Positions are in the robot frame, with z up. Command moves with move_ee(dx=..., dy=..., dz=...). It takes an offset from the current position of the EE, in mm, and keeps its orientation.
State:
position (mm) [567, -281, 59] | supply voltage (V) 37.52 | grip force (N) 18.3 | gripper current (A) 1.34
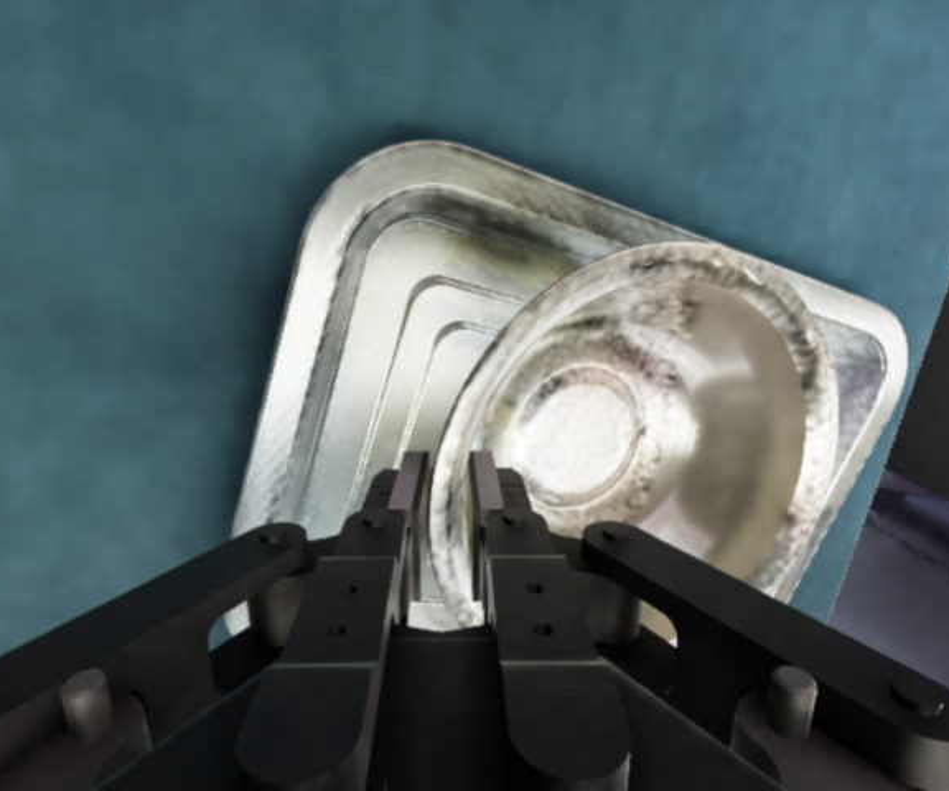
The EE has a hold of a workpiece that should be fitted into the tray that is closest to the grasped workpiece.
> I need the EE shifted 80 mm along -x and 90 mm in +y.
move_ee(dx=-80, dy=90, dz=0)
